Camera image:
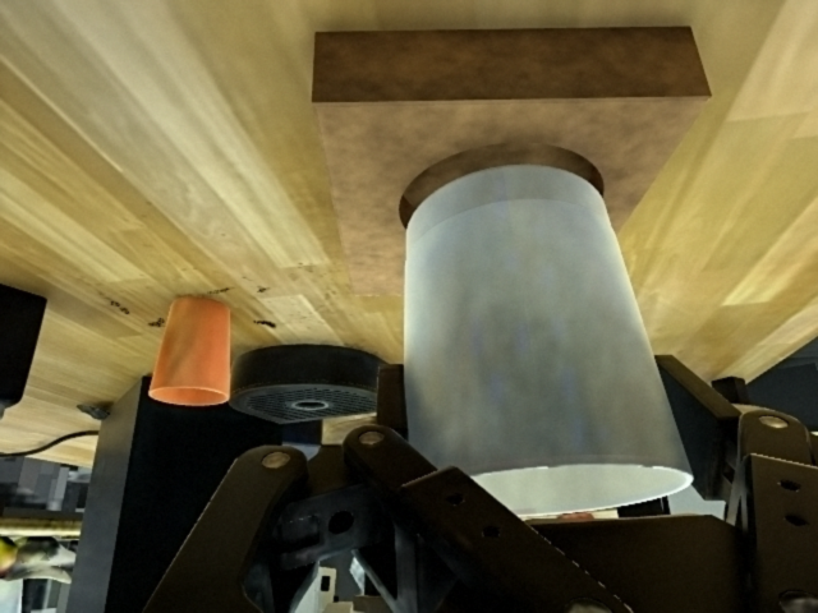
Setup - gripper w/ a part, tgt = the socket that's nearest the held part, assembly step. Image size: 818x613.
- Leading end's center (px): [503, 229]
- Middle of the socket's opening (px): [499, 208]
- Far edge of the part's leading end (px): [508, 278]
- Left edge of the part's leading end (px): [408, 244]
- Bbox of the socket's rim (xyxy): [398, 142, 604, 255]
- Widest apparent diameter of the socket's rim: 206 px
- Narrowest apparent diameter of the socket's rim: 110 px
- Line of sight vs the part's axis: 55°
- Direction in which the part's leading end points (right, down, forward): [-0.04, -0.88, 0.47]
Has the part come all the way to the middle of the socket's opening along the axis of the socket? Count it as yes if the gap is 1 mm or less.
No
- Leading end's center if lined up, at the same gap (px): [502, 236]
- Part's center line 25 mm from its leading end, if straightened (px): [510, 299]
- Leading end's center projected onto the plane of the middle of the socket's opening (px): [500, 201]
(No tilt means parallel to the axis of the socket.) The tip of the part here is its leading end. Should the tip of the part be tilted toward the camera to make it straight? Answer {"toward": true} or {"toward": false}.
{"toward": true}
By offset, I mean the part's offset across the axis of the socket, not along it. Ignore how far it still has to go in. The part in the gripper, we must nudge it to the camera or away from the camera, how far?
Away from the camera, 4.4 mm.
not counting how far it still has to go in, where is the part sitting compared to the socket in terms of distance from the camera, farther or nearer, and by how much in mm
nearer, 4.4 mm
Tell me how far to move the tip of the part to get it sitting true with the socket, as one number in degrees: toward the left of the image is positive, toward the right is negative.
-2°
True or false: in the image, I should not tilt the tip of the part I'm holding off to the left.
True
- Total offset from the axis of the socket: 4.5 mm
